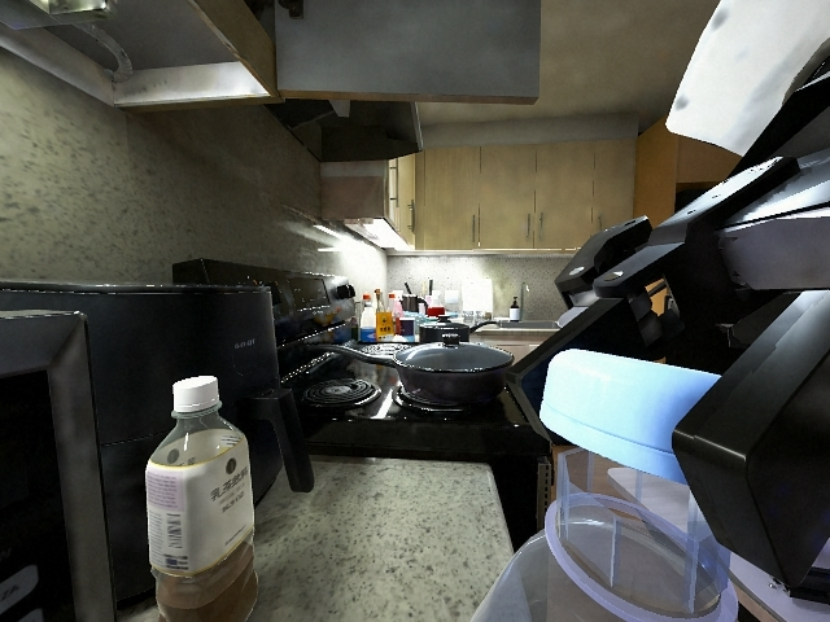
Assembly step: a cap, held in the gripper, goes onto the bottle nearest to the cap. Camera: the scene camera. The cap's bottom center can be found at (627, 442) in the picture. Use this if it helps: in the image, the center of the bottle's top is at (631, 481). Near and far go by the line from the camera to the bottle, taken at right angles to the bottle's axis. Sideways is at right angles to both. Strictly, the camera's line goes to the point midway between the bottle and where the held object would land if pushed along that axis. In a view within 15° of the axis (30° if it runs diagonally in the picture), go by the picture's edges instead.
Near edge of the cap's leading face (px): (627, 467)
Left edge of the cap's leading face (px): (541, 414)
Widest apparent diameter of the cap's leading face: 225 px
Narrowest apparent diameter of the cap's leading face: 38 px
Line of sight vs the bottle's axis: 61°
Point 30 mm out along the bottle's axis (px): (638, 330)
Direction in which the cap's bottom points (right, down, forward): [-0.18, 0.98, -0.03]
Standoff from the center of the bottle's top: 7.5 mm
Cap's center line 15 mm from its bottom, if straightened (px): (631, 368)
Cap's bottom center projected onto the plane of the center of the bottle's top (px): (625, 478)
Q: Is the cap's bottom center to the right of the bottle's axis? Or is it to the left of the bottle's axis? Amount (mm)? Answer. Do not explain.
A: Left, 0.9 mm
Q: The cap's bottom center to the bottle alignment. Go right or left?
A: Right
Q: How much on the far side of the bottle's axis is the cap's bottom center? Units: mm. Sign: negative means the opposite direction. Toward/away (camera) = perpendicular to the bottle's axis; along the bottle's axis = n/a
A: 0.2
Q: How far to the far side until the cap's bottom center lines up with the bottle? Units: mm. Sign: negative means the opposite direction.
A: -0.2
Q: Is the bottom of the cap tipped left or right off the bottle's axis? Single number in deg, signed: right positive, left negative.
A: -5
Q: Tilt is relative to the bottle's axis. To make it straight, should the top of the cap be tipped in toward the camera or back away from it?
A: It should be tipped 12 degrees in toward the camera.
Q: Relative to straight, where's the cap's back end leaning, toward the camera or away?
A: It's leaning away from the camera.
